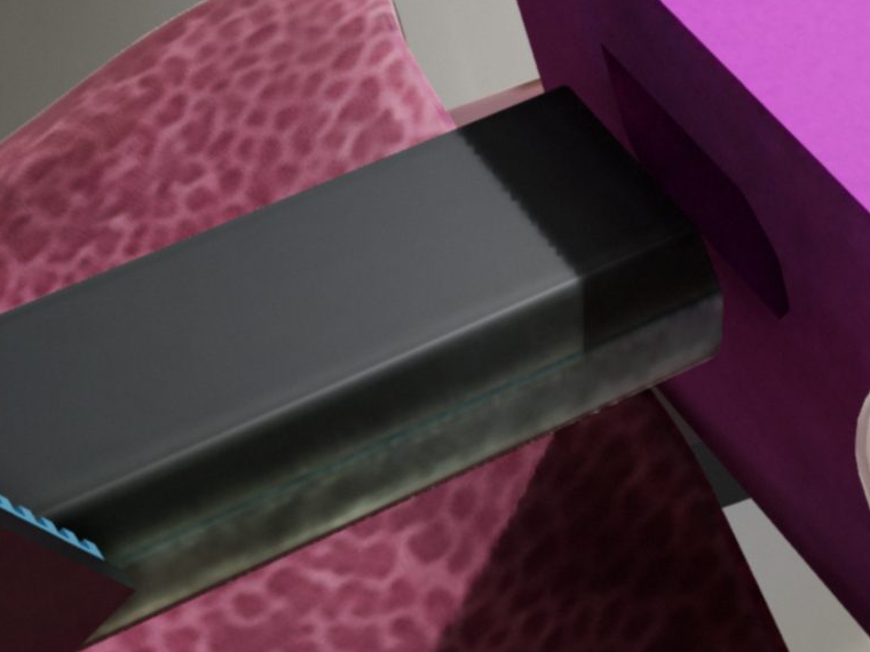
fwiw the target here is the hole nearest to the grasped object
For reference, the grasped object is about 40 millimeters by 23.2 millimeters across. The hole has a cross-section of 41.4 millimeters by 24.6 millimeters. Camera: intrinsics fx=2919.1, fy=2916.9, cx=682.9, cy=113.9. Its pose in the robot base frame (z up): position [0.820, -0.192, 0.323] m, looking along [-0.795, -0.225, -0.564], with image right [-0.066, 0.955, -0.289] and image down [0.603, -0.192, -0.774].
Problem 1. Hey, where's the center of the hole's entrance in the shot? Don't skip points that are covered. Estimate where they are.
[697, 188]
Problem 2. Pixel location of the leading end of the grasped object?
[643, 229]
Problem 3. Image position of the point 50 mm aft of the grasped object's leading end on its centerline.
[311, 374]
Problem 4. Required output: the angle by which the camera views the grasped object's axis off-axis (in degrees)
68°
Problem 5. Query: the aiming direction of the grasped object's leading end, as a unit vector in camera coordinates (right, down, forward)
[0.84, -0.35, 0.41]
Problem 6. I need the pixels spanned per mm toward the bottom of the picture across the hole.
7.5
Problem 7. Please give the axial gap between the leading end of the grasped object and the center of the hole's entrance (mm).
8 mm
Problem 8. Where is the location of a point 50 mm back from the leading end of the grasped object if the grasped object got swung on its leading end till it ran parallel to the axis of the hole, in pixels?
[324, 424]
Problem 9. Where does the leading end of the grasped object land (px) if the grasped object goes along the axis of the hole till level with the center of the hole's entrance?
[690, 201]
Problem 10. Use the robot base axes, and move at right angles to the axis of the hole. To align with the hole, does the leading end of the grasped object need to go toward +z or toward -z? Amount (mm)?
+z, 5 mm
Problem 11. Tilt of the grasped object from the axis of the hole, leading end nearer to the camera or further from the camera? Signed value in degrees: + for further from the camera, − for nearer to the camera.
9
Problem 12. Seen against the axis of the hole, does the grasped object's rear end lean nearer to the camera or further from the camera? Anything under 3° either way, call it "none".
nearer
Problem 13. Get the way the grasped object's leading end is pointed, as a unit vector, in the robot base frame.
[-0.59, 0.78, -0.20]
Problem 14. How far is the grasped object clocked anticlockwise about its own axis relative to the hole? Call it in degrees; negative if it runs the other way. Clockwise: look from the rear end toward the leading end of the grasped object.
-1
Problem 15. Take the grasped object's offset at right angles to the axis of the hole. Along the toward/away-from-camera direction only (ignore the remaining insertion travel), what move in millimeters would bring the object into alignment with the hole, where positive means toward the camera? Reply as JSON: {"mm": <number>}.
{"mm": 7}
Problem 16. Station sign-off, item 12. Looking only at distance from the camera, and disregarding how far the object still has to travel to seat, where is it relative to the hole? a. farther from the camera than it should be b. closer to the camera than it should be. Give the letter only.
a
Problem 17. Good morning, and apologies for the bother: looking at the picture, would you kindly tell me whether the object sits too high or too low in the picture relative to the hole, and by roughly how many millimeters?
Too low, by 1 mm
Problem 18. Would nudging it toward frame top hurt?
No
